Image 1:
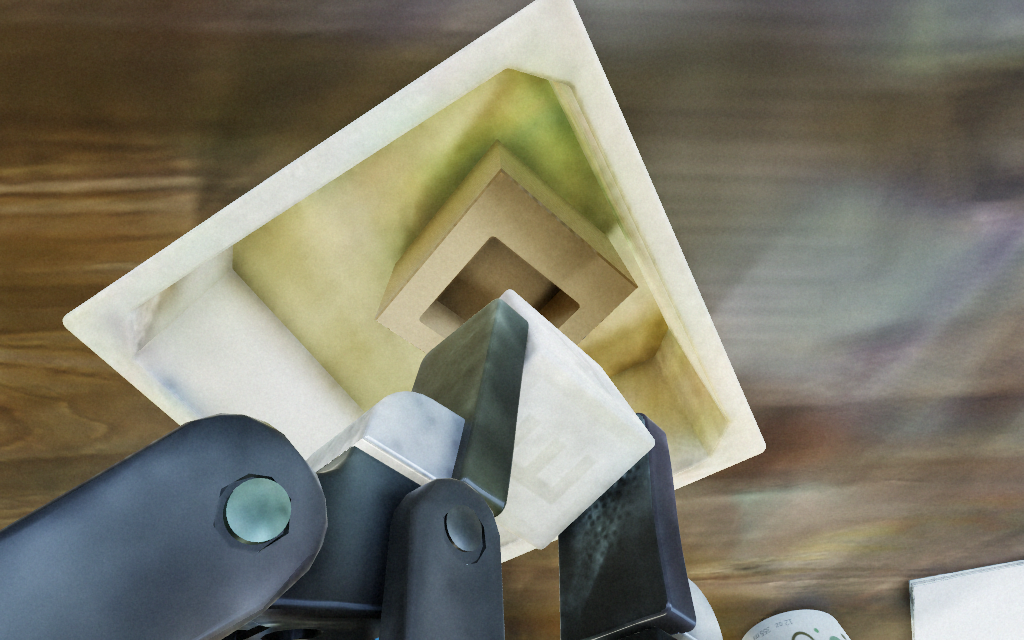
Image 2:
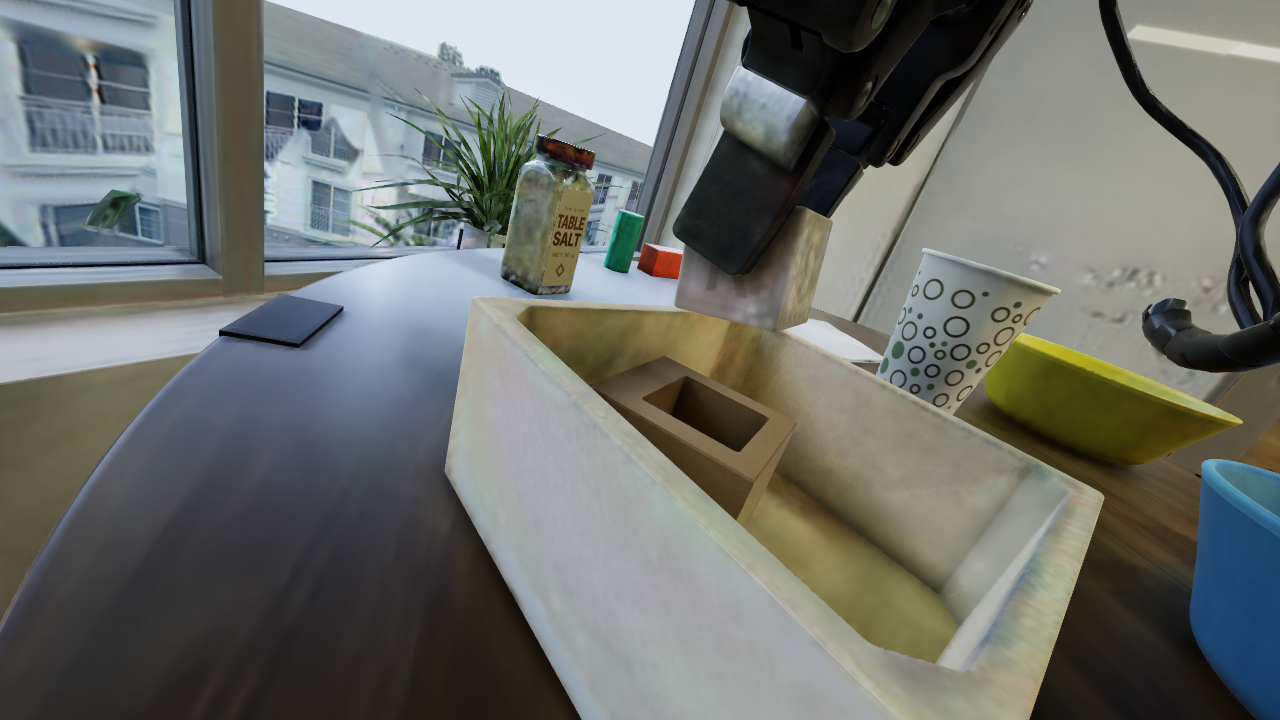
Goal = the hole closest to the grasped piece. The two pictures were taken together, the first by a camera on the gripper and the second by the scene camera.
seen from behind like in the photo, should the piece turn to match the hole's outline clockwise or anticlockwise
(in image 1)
anticlockwise
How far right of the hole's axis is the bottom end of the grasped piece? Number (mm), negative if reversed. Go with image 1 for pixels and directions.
1.6
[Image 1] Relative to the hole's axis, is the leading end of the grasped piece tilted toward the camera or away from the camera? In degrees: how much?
Away, 6.1 degrees
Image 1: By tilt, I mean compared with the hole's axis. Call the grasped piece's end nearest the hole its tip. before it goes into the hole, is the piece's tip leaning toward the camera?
no
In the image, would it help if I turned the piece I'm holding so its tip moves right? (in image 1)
Yes
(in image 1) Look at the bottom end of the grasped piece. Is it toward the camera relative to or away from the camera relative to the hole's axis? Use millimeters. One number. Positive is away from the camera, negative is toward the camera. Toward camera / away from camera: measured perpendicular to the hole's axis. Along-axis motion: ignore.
-0.2
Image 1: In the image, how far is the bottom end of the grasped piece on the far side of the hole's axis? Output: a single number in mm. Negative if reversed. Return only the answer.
-0.2
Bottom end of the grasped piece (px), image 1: (510, 376)
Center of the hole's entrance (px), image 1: (499, 312)
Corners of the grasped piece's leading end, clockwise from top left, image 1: (508, 285), (602, 366), (512, 455), (413, 386)
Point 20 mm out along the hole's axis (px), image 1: (502, 352)
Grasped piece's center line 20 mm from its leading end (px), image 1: (529, 427)
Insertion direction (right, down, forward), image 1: [-0.05, -0.48, 0.87]
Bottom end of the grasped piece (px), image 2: (742, 315)
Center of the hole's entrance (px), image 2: (708, 409)
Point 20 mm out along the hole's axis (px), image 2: (731, 350)
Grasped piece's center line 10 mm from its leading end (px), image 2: (749, 281)
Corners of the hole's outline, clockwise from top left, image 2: (640, 398), (685, 375), (770, 418), (738, 453)
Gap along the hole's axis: 30.5 mm
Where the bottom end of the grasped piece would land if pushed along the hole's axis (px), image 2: (706, 406)
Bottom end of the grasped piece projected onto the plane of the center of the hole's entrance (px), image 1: (505, 311)
